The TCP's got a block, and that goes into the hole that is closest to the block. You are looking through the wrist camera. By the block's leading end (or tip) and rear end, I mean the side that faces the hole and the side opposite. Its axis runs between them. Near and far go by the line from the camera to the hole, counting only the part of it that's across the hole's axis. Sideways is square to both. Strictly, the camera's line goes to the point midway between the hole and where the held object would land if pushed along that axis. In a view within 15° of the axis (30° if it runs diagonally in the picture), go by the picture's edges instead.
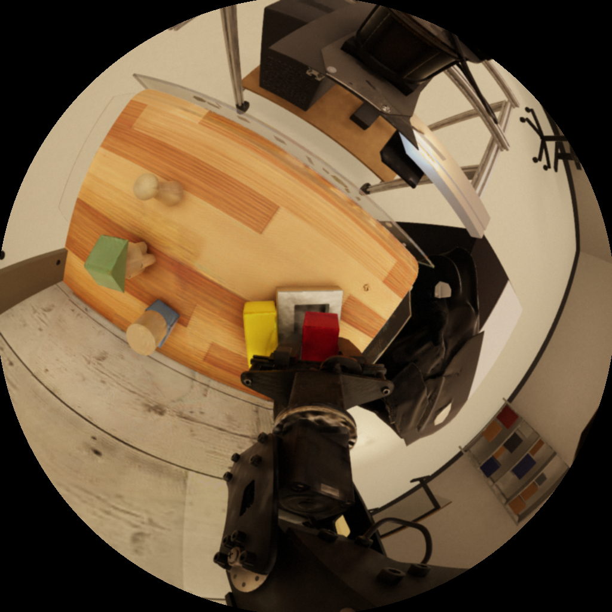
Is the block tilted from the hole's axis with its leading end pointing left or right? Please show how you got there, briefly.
Leading end at (319, 341)
20 mm back along its center line: (318, 352)
If it were straight, that would be at (324, 352)
The difference has a component of 5.8 px left
At about 1.14 px/mm, that's 5.8 / 1.14 = 5.1 mm
Its rear end leans asin(5.1 / 20) = 15° that way, so its leading end points right
=> right
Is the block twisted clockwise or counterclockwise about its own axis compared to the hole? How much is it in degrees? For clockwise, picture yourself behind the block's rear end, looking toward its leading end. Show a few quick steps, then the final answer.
Across its leading end, its midline runs from (304, 339) to (334, 342)
Matched to the hole, that would run from (304, 339) to (334, 342)
So it's rolled about 0°
=> 0°
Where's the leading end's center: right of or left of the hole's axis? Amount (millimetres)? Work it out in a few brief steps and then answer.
Leading end at (319, 341), hole at (310, 335)
Gap along the axis ≈ 9.5 mm
Pushed straight in, it lands at (316, 336)
Its miss has a component of 5.1 px right
Scale that way ≈ 1.01 px/mm
Offset = 5.1 / 1.01 = 5.0 mm
=> right, 5.0 mm
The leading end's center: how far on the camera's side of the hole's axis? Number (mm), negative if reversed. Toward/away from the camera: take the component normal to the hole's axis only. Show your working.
Leading end at (319, 341), hole at (310, 335)
Gap along the axis ≈ 9.5 mm
Pushed straight in, it lands at (316, 336)
Its miss has a component of 3.5 px farther from the camera
Scale that way ≈ 0.85 px/mm
Offset = 3.5 / 0.85 = 4.1 mm
=> -4.1
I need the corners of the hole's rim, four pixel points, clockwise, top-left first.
(294, 304), (329, 303), (324, 360), (293, 363)
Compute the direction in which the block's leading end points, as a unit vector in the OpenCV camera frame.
[0.08, -0.37, 0.93]
